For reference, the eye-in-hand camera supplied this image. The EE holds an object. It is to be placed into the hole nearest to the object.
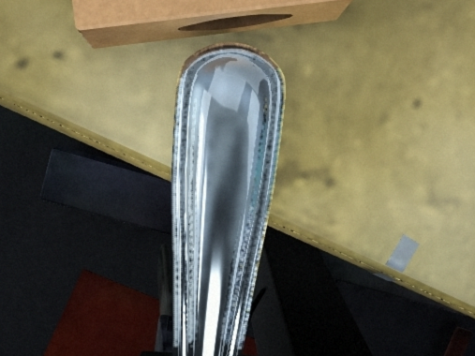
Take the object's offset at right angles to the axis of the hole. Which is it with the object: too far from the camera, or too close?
Too far from the camera, 2.6 mm.
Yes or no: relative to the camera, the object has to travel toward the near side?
Yes
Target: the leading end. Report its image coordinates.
(235, 42)
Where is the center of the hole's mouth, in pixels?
(235, 22)
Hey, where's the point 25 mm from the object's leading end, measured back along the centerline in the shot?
(223, 172)
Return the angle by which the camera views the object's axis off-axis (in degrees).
78
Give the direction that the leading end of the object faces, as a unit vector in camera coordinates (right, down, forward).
[0.09, -1.00, 0.00]
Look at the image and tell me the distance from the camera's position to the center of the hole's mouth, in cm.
12.8 cm
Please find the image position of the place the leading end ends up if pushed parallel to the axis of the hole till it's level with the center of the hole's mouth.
(233, 26)
